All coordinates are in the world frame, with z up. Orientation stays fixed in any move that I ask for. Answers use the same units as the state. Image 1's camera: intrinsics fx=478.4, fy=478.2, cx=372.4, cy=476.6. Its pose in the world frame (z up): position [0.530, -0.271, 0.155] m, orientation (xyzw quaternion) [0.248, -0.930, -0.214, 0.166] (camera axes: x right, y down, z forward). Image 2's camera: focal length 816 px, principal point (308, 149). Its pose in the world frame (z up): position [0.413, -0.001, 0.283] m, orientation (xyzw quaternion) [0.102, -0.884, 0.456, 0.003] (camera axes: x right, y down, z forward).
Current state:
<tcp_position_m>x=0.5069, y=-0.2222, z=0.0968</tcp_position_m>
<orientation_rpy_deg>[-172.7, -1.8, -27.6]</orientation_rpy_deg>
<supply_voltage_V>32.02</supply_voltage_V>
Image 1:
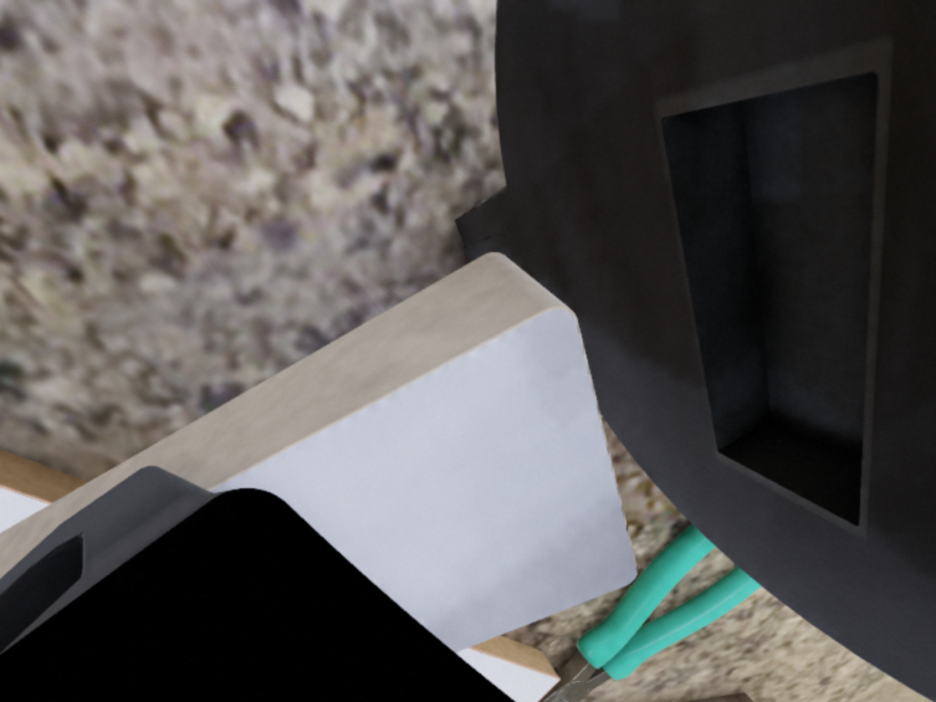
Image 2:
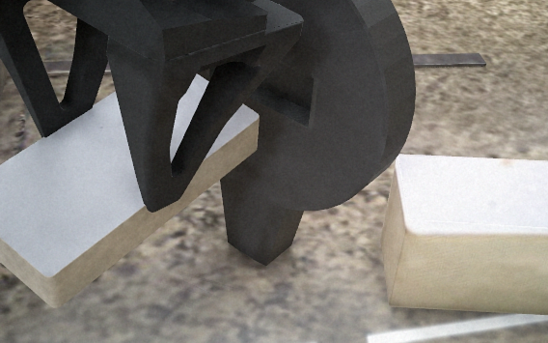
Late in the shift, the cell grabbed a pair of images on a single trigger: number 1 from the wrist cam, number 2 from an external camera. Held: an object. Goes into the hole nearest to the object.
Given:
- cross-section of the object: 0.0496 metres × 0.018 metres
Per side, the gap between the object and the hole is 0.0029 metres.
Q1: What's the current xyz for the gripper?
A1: x=0.5069, y=-0.2222, z=0.0968
